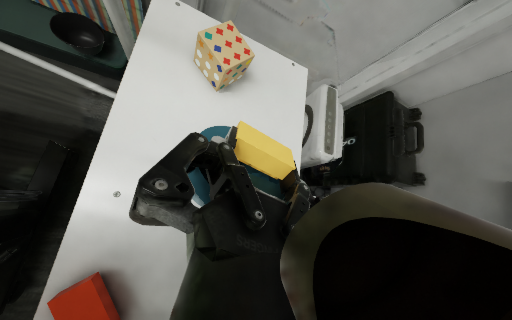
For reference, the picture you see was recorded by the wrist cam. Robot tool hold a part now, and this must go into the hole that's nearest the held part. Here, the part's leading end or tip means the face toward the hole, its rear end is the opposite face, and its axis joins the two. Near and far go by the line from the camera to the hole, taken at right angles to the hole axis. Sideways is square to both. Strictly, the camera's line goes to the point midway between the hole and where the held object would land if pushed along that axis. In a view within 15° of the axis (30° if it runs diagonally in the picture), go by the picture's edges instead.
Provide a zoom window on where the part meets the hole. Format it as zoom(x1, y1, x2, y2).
zoom(190, 110, 300, 220)
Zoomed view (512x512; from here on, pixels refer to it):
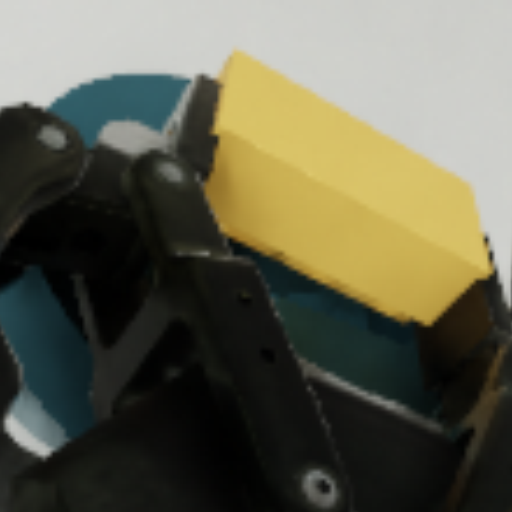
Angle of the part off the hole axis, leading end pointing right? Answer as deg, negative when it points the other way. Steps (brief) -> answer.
Leading end at (300, 233)
20 mm back along its center line: (351, 171)
If it were straight, that would be at (350, 170)
The difference has a component of 1.1 px right
At about 4.75 px/mm, that's 1.1 / 4.75 = 0.2 mm
Its rear end leans asin(0.2 / 20) = 1° that way, so its leading end points left
Answer: -1
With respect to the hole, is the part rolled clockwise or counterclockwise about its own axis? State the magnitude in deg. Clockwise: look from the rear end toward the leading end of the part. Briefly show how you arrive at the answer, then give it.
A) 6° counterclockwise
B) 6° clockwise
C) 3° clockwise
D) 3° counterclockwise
Across its leading end, its midline runs from (183, 173) to (406, 287)
Matched to the hole, that would run from (182, 182) to (405, 278)
So it's rolled about 6° clockwise
Answer: B
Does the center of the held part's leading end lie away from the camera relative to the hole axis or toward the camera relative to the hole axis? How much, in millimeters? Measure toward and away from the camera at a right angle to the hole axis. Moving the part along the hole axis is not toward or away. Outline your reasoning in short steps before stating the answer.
Leading end at (300, 233), hole at (288, 250)
Gap along the axis ≈ 6.7 mm
Pushed straight in, it lands at (285, 252)
Its miss has a component of 3.8 px toward the camera
Scale that way ≈ 2.44 px/mm
Offset = 3.8 / 2.44 = 1.6 mm
Answer: Toward, 1.6 mm
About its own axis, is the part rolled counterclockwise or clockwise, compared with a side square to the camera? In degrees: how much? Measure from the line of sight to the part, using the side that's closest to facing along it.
Counterclockwise, 21°
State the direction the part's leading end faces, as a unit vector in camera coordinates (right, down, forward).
[-0.53, 0.65, 0.54]
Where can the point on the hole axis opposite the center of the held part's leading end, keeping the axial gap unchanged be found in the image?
(303, 231)
